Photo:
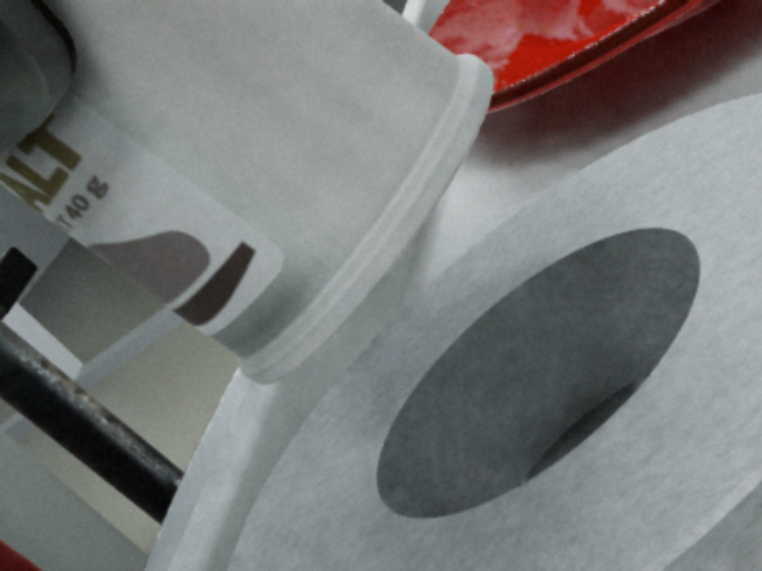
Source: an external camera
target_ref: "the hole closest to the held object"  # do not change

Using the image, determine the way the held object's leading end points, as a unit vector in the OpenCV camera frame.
[0.75, 0.53, 0.40]
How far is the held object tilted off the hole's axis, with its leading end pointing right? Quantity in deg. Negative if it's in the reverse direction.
+12
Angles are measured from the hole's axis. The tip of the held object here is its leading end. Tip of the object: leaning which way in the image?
Right
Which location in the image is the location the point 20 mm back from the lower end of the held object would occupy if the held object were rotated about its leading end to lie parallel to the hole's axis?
(250, 89)
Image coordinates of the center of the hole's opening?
(529, 365)
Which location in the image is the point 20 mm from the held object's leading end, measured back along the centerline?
(225, 116)
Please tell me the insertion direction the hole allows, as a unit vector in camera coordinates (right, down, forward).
[0.60, 0.66, 0.46]
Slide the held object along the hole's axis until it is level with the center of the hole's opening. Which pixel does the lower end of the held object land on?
(487, 359)
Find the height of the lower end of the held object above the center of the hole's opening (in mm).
22.1 mm
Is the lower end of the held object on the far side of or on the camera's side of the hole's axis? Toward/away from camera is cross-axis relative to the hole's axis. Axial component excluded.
Far side
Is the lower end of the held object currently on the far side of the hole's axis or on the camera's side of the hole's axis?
Far side
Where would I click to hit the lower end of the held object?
(370, 226)
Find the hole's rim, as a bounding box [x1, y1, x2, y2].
[376, 228, 700, 518]
